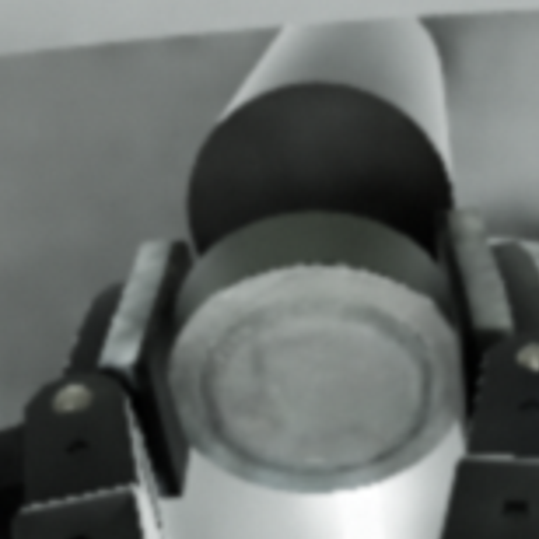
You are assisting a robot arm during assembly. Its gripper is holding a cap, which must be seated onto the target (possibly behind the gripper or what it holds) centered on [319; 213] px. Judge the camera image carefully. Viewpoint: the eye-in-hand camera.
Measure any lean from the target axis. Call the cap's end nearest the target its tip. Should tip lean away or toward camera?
away
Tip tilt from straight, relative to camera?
10.1° toward the camera.
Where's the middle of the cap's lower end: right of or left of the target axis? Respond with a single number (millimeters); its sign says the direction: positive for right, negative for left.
3
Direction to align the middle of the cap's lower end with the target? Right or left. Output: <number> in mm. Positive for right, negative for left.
-3
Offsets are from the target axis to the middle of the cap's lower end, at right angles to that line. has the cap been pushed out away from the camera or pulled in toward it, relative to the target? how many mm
pushed out away from the camera, 13 mm
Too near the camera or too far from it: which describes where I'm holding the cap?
Too far from it.
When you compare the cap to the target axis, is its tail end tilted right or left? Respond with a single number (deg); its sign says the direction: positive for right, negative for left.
8.4
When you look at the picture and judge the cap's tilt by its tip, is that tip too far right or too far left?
The tip is too far left.
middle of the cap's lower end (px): x=315, y=331
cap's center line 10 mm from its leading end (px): x=316, y=378
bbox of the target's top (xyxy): [185, 81, 455, 335]
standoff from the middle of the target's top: 13 mm
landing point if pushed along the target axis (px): x=322, y=293
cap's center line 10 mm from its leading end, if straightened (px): x=308, y=366
